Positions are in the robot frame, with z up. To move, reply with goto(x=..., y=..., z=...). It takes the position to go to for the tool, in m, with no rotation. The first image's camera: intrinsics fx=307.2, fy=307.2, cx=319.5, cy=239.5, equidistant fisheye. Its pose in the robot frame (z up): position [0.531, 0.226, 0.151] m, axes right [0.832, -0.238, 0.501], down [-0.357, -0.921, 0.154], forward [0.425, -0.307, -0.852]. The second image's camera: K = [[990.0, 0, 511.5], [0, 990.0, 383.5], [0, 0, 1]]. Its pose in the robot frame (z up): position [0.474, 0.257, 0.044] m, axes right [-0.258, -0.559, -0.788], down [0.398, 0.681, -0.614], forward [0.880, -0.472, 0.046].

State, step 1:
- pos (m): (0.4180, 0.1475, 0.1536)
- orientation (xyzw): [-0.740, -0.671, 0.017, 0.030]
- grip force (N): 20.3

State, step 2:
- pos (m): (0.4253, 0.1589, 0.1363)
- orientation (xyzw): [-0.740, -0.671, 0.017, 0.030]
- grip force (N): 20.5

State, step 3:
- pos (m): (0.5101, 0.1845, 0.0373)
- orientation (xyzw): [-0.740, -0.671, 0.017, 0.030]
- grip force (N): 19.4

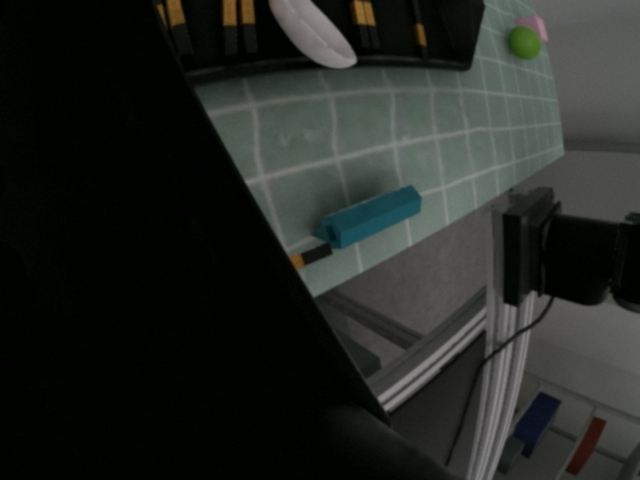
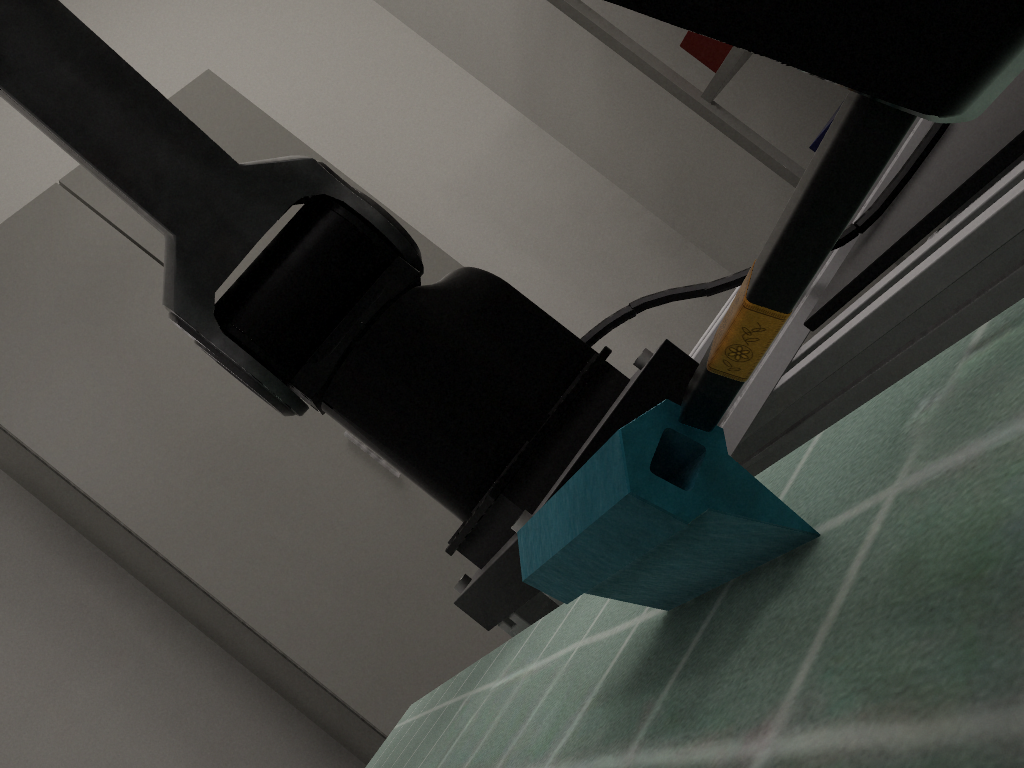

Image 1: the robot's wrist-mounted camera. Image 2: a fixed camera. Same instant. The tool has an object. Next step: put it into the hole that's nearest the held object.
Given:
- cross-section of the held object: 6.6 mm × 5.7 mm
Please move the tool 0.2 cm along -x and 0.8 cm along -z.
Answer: goto(x=0.5081, y=0.1845, z=0.0293)
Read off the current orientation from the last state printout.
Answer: [-0.740, -0.671, 0.017, 0.030]
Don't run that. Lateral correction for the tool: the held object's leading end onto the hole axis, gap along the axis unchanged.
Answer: goto(x=0.5101, y=0.1906, z=0.0352)
